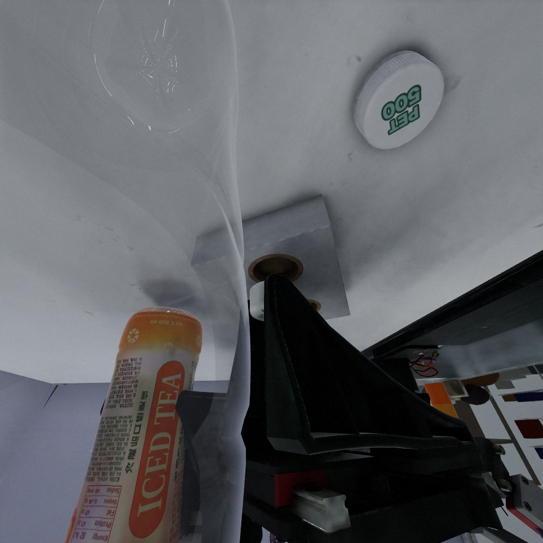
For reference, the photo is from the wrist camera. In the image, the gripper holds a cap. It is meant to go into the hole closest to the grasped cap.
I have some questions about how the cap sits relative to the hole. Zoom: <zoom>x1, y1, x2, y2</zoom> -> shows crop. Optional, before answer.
<zoom>230, 220, 330, 320</zoom>
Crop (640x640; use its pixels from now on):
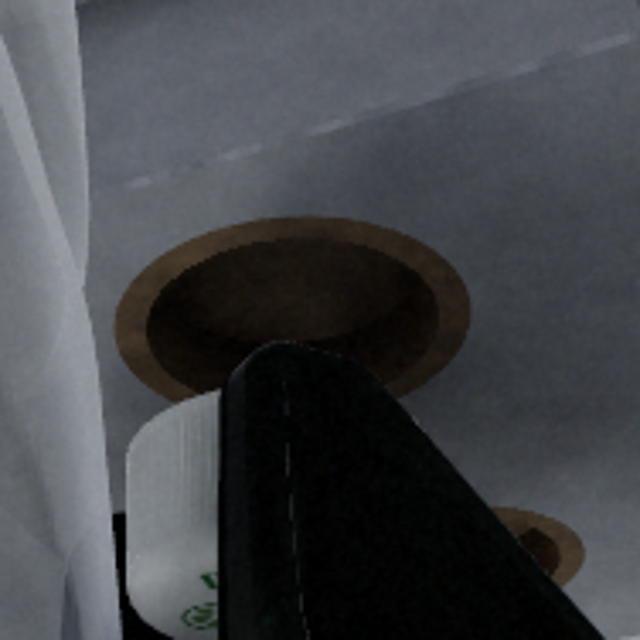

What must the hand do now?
Move the cap 2 mm right. Then slide it straight in.
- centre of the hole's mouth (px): x=292, y=330
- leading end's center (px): x=278, y=460
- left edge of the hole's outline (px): x=146, y=339
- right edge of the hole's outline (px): x=439, y=321
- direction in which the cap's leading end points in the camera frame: [-0.03, -0.83, 0.55]
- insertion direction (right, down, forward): [-0.04, -0.82, 0.58]
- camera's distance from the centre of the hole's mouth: 15.1 cm
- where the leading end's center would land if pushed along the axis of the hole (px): x=271, y=332
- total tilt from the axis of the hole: 2°
